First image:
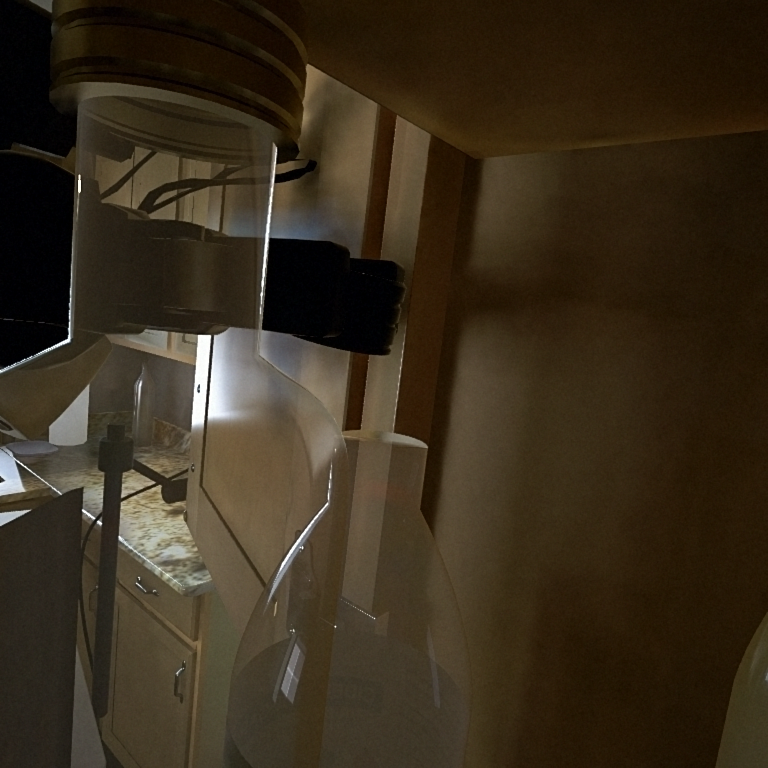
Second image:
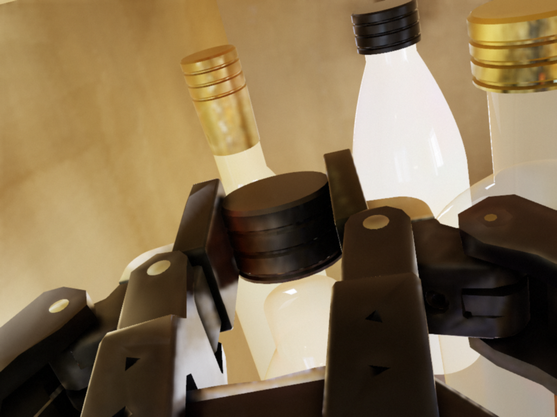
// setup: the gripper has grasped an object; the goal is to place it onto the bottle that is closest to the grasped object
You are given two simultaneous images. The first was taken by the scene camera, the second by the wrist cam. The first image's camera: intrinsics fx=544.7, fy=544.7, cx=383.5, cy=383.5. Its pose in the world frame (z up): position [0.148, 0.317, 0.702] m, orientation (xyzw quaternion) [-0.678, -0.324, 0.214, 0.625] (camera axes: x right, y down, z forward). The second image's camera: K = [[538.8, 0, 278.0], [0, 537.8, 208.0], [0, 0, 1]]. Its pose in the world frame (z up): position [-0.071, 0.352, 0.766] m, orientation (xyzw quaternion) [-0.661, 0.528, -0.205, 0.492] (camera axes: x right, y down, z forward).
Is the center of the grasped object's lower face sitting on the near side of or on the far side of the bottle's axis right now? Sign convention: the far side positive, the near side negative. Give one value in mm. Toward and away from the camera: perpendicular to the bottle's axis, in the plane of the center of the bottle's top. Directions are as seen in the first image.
4.6
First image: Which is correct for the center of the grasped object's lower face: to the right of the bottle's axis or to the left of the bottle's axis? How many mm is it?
Left, 14.7 mm
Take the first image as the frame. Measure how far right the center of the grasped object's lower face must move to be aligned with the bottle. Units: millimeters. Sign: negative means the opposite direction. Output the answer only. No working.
14.7
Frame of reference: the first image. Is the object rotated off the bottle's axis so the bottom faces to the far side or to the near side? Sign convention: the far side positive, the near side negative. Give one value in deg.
4
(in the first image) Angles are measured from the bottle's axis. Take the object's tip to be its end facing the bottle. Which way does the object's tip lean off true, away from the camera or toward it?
Away
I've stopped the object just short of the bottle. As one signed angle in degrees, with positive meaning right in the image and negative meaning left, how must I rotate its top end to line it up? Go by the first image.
-7°
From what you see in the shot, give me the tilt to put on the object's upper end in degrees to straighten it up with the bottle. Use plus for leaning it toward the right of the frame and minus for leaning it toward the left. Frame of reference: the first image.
-7°
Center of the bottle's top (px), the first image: (380, 441)
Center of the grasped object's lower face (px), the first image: (336, 341)
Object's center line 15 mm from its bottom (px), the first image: (348, 285)
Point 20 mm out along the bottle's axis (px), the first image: (389, 366)
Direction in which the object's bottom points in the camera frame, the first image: [-0.24, 0.95, 0.19]
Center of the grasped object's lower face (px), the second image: (291, 256)
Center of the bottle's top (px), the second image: (302, 298)
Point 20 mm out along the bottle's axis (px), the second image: (287, 244)
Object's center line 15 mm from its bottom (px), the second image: (277, 203)
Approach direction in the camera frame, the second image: [0.25, 0.87, 0.43]
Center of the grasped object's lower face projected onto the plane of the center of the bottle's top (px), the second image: (312, 329)
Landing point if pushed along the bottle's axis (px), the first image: (326, 431)
